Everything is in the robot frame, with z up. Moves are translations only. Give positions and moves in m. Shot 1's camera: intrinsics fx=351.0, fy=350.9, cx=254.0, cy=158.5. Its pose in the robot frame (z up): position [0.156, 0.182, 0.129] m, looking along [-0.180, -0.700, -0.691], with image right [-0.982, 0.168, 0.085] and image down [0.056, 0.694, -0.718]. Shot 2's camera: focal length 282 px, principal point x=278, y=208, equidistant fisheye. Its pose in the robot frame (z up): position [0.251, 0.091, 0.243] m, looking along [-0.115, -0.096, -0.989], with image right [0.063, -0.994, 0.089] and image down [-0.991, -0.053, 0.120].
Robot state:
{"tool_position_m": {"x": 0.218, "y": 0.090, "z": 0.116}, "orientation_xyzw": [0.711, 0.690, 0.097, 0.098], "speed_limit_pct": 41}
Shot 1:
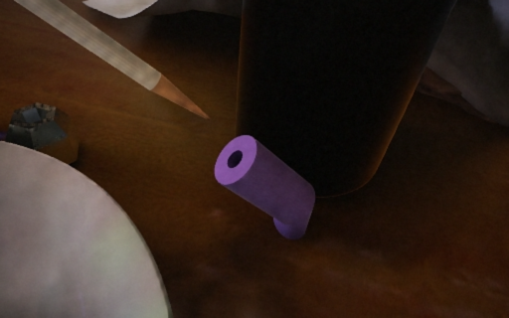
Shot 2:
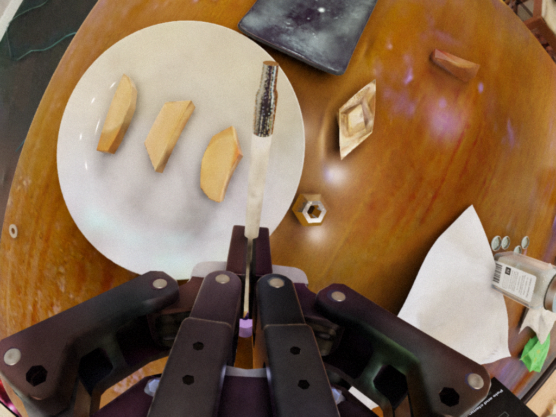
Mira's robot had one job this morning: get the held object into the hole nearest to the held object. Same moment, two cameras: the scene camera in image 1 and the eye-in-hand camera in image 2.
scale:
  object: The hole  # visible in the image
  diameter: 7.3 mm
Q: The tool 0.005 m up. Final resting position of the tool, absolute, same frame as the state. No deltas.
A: {"x": 0.218, "y": 0.090, "z": 0.121}
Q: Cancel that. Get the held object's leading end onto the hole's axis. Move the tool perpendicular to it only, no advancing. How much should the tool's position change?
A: {"x": 0.005, "y": -0.001, "z": -0.005}
